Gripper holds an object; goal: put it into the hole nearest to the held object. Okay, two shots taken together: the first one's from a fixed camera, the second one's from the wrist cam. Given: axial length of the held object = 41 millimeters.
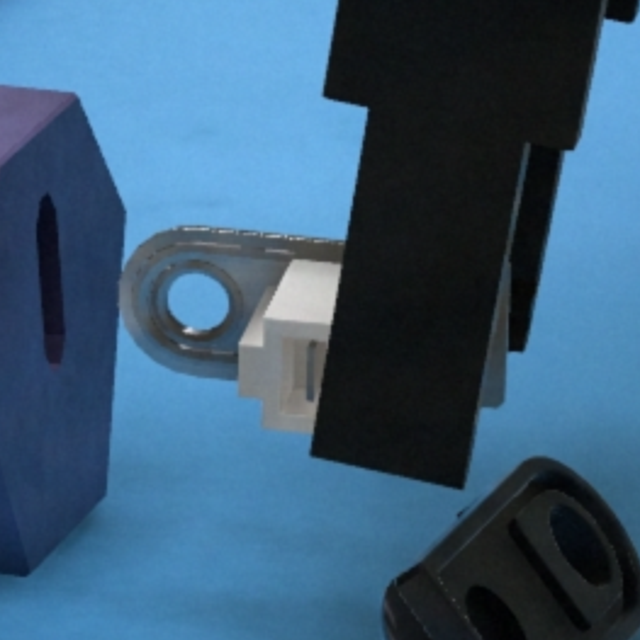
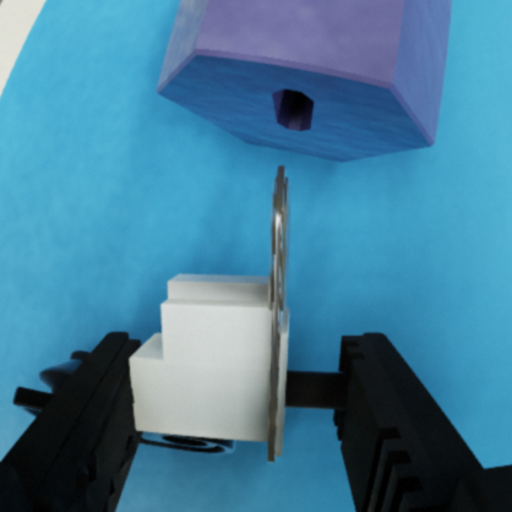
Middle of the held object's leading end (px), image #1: x=119, y=293
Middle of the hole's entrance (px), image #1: x=50, y=283
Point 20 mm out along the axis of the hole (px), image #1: x=227, y=303
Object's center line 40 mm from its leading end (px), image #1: x=498, y=333
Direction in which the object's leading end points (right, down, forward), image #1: [-0.98, -0.10, 0.16]
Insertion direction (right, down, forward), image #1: [-0.93, -0.10, 0.35]
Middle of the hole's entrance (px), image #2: x=293, y=113
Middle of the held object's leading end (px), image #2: x=282, y=166
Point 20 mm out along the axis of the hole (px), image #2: x=264, y=253
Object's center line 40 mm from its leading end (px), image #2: x=274, y=431
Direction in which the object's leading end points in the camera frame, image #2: [0.01, -0.97, -0.24]
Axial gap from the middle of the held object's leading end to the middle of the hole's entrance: 7.8 mm
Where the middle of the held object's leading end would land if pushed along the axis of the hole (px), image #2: x=293, y=113
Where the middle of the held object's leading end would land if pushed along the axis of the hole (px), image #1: x=50, y=285
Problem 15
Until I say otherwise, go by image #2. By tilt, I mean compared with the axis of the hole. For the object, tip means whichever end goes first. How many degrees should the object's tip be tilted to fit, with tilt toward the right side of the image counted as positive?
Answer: 10.5°
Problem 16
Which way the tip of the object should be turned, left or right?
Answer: It should be turned to the right.
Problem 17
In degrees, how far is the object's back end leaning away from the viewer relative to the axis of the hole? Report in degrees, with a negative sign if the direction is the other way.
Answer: 3.6
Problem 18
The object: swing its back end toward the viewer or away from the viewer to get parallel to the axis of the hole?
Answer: Toward
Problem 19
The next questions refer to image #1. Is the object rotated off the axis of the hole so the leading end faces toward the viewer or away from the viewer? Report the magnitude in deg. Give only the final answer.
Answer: Toward, 11.1°
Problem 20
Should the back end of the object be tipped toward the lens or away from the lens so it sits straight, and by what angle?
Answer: Toward the lens, 11.1°
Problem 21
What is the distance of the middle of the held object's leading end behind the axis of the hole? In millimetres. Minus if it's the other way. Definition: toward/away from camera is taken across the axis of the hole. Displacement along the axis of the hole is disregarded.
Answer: 0.1
